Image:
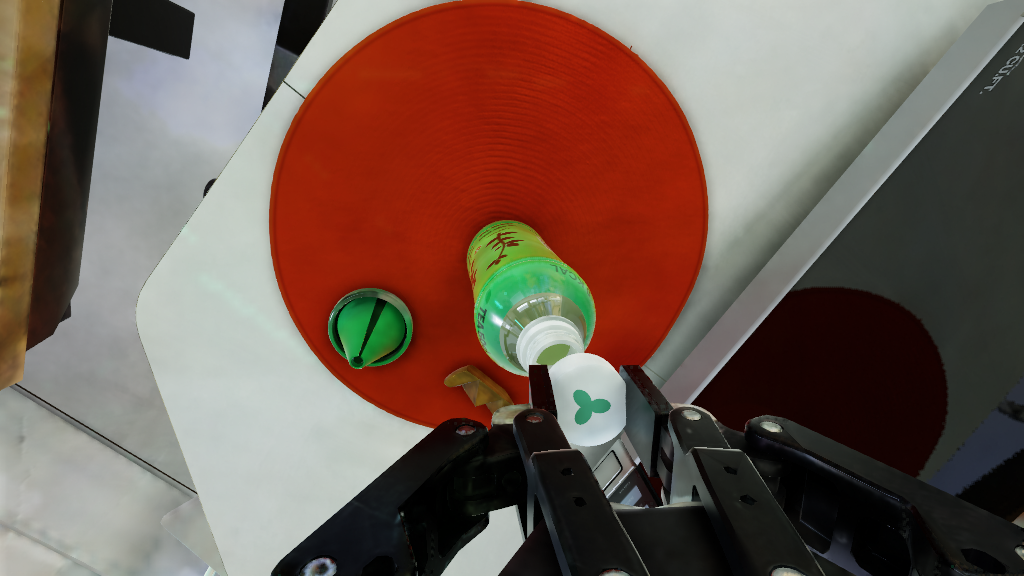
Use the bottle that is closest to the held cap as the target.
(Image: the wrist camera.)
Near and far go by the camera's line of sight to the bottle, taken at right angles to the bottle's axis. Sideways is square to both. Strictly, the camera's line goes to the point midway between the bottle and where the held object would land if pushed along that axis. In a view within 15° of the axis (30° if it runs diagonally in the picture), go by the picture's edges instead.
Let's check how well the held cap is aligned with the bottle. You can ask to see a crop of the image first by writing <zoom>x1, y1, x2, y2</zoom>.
<zoom>510, 280, 690, 460</zoom>
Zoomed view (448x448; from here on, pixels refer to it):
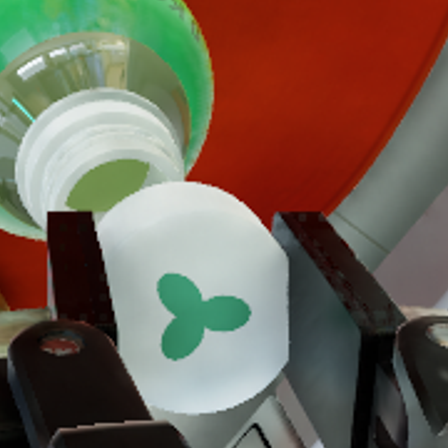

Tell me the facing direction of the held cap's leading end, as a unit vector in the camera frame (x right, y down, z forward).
[-0.02, -0.11, 0.99]

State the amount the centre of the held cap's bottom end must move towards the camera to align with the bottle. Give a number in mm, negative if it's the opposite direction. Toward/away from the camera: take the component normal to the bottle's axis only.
-2.1

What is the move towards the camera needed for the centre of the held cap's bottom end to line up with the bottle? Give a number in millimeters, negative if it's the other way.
-2.1

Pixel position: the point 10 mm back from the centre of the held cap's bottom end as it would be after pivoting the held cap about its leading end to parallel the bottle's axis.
x=196, y=311

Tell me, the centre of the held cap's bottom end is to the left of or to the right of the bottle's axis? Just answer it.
Right

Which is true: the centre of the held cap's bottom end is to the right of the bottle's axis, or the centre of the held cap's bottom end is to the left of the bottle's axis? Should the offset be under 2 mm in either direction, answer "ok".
Right

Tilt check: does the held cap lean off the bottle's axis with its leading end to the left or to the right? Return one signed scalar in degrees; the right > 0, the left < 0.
1

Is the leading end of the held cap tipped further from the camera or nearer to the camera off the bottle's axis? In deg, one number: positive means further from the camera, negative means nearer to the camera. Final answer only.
13

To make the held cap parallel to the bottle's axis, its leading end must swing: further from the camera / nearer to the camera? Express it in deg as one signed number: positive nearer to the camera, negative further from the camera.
13

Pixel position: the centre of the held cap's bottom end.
x=177, y=275

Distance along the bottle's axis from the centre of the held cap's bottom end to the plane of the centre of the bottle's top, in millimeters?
27.8 mm

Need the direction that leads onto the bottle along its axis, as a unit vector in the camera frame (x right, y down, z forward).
[-0.13, -0.31, 0.94]

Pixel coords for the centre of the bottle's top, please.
x=121, y=213
